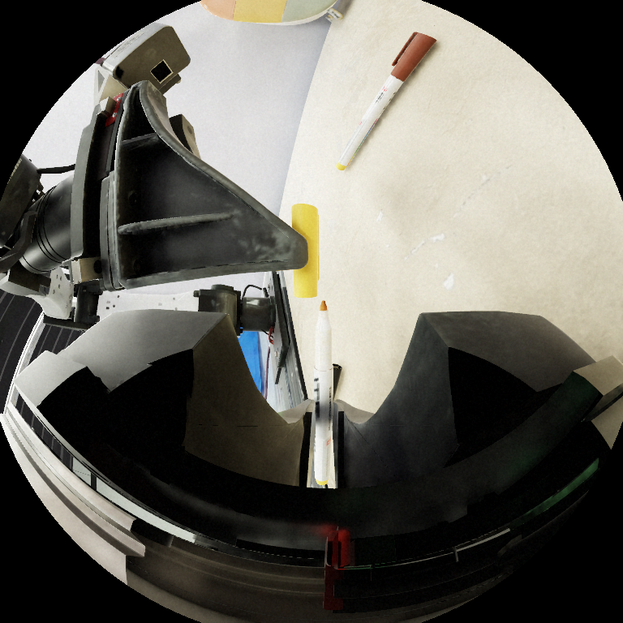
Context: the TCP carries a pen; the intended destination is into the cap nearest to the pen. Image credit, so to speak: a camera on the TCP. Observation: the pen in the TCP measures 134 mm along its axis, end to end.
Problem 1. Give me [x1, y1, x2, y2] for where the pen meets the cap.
[270, 280, 370, 380]
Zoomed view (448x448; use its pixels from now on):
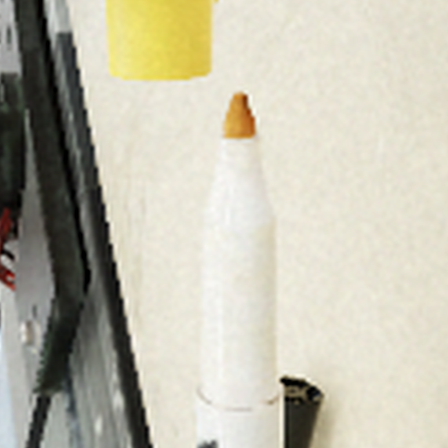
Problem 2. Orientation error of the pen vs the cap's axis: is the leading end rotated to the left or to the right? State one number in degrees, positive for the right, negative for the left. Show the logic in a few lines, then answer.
Leading end at (239, 91)
30 mm back along its center line: (240, 360)
If it were straight, that would be at (239, 358)
The difference has a component of 0.9 px to the right
At about 9.05 px/mm, that's 0.9 / 9.05 = 0.1 mm
Its tail end leans asin(0.1 / 30) = 0° that way
=> 0
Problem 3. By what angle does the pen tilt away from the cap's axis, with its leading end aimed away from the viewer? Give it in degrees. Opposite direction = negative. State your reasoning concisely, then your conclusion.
Leading end at (239, 91)
30 mm back along its center line: (240, 360)
If it were straight, that would be at (239, 358)
The difference has a component of 2.2 px toward the viewer
At about 4.09 px/mm, that's 2.2 / 4.09 = 0.5 mm
Its tail end leans asin(0.5 / 30) = 1° that way, so its leading end points away from the viewer
=> +1
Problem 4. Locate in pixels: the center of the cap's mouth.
(160, 71)
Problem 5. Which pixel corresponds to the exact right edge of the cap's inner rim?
(206, 71)
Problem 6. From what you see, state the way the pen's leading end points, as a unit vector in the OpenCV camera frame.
[-0.02, -0.97, -0.24]
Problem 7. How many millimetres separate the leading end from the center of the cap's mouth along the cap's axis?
1.8 mm
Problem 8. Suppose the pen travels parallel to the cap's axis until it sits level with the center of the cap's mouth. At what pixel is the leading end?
(239, 74)
